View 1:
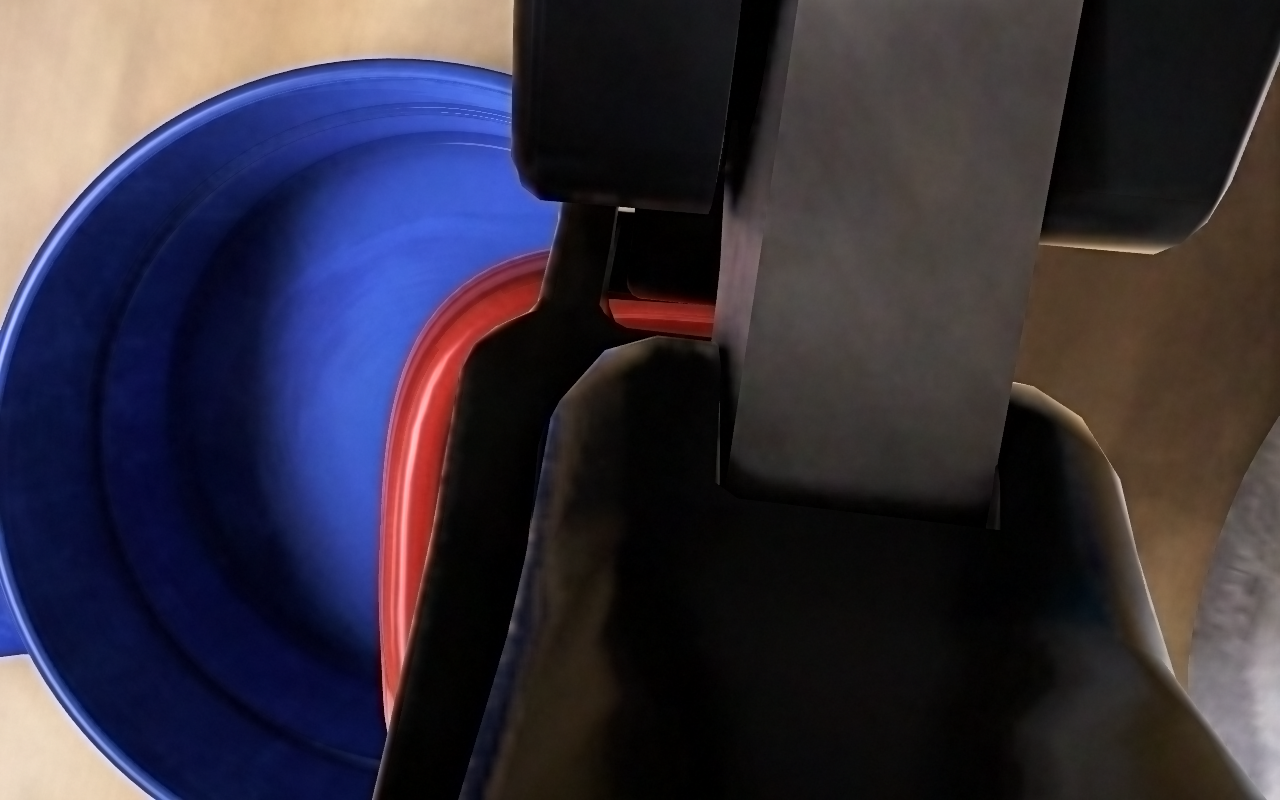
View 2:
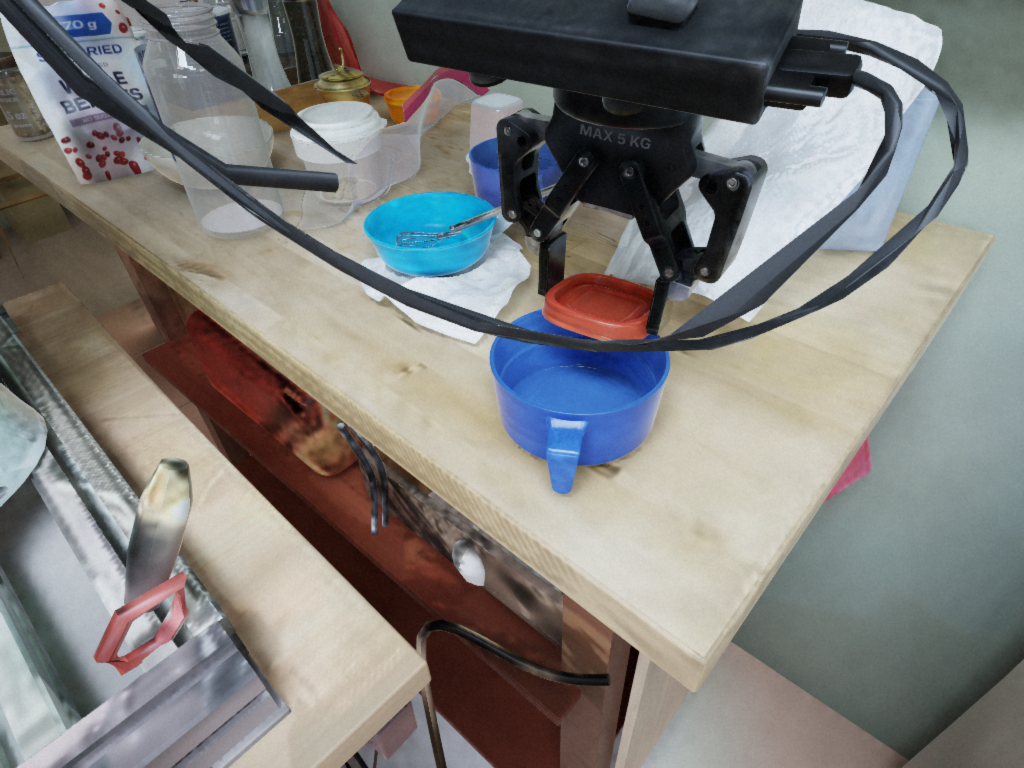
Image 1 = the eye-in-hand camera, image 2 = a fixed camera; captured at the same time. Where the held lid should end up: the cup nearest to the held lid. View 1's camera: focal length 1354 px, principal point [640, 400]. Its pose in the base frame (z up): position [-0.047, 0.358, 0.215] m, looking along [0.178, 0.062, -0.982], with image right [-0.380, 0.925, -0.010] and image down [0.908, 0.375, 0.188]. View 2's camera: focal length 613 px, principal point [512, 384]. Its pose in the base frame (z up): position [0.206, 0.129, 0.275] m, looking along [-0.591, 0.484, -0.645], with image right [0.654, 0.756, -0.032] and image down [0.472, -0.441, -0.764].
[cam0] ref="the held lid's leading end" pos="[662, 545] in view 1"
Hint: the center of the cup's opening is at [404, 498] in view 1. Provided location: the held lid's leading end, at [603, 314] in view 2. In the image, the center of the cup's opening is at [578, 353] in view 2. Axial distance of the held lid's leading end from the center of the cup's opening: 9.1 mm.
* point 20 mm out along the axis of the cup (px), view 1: [371, 544]
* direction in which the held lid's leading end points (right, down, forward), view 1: [-0.13, -0.23, 0.96]
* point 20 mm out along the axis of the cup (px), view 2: [579, 325]
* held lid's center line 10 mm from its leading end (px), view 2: [606, 299]
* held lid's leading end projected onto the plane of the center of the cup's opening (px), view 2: [602, 326]
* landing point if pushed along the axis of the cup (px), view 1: [662, 524]

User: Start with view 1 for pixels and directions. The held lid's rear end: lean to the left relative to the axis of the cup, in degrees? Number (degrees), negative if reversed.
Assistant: -9

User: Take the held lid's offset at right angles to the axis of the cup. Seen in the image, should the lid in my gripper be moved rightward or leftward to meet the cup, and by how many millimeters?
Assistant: Leftward, 31.8 mm

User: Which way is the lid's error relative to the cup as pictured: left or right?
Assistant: Right

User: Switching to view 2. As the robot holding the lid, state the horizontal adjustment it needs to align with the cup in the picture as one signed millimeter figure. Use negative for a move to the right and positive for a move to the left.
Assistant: +13.7 mm

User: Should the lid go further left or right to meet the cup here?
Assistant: left
